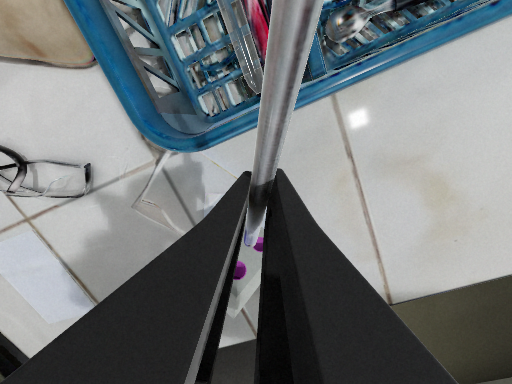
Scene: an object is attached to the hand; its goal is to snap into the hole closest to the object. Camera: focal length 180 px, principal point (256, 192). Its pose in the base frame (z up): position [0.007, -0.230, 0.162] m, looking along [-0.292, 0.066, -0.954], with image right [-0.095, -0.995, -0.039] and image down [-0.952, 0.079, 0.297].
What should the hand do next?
Tilt the object's back end 12° farther from the camera, pivoting on its leading end. Shift the object 6 mm left and 6 mm closer to the camera. Then guide it straight in.
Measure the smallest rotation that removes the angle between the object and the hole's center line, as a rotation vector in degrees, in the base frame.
[3, 11, 0]
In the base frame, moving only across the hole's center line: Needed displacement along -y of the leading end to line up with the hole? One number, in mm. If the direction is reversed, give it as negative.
-6
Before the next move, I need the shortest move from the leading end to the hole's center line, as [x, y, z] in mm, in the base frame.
[-0.9, 6.1, 5.2]
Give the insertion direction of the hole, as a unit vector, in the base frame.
[-0.89, 0.22, -0.41]
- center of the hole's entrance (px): (236, 270)
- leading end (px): (250, 241)
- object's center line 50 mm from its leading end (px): (259, 193)
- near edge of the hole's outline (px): (235, 279)
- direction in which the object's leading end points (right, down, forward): [-0.10, 0.59, 0.80]
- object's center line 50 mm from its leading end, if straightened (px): (261, 175)
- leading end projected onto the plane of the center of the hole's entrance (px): (246, 263)
